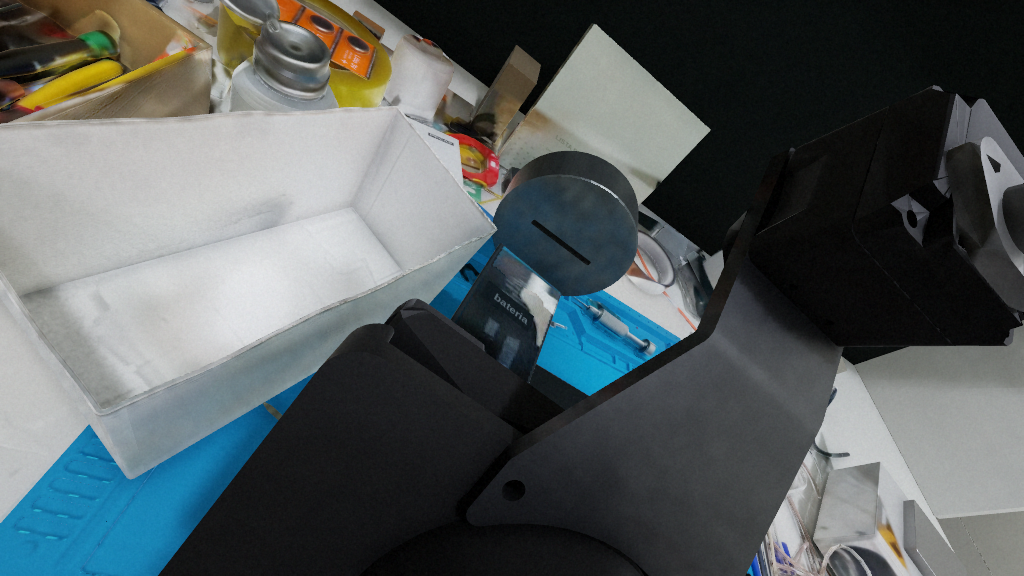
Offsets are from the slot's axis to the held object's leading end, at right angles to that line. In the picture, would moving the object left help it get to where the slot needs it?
No
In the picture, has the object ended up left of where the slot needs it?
Yes
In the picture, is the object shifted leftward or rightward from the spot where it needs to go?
It's shifted leftward.
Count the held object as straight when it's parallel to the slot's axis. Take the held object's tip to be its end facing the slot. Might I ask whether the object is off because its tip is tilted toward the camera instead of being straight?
No
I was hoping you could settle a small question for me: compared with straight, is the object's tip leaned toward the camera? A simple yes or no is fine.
No
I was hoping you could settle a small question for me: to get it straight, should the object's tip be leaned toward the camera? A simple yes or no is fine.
Yes
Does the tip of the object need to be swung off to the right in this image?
No.
